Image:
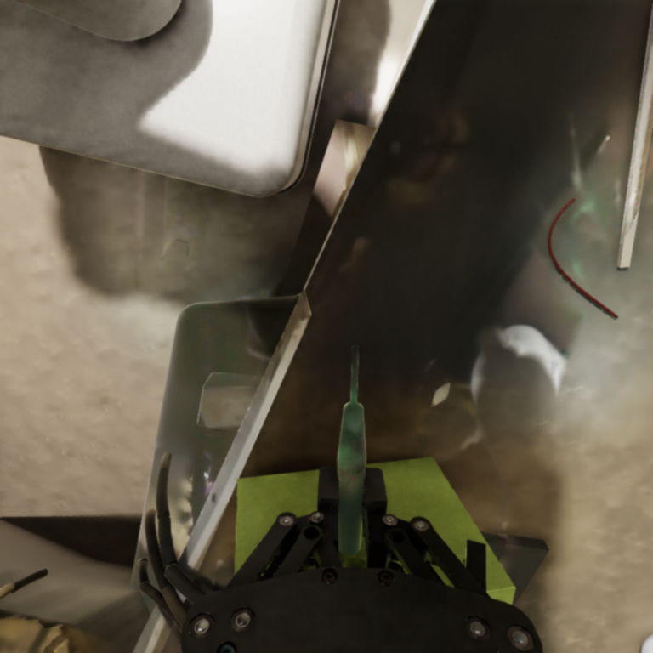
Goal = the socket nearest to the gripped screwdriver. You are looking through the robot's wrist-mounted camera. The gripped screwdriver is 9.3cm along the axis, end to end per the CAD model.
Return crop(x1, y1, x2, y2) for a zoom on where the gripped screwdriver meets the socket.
crop(280, 490, 420, 630)
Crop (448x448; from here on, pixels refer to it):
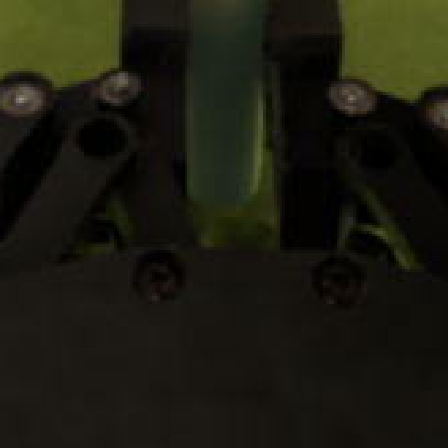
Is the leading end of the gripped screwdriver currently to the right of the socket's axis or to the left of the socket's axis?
left
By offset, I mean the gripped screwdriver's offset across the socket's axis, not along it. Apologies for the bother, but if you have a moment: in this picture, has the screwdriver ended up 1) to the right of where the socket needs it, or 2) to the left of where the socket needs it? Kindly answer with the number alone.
2
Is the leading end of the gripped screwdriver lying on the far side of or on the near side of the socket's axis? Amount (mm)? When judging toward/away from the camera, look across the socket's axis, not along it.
far side, 5.0 mm
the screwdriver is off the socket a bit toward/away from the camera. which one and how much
away, 5.0 mm
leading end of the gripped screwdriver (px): (220, 183)
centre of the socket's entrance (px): (242, 254)
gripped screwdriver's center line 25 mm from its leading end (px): (225, 33)
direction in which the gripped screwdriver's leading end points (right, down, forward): [-0.01, 0.94, 0.35]
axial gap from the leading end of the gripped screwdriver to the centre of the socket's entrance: 6.4 mm
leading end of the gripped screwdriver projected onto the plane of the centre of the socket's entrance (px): (219, 219)
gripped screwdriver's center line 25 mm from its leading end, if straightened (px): (225, 33)
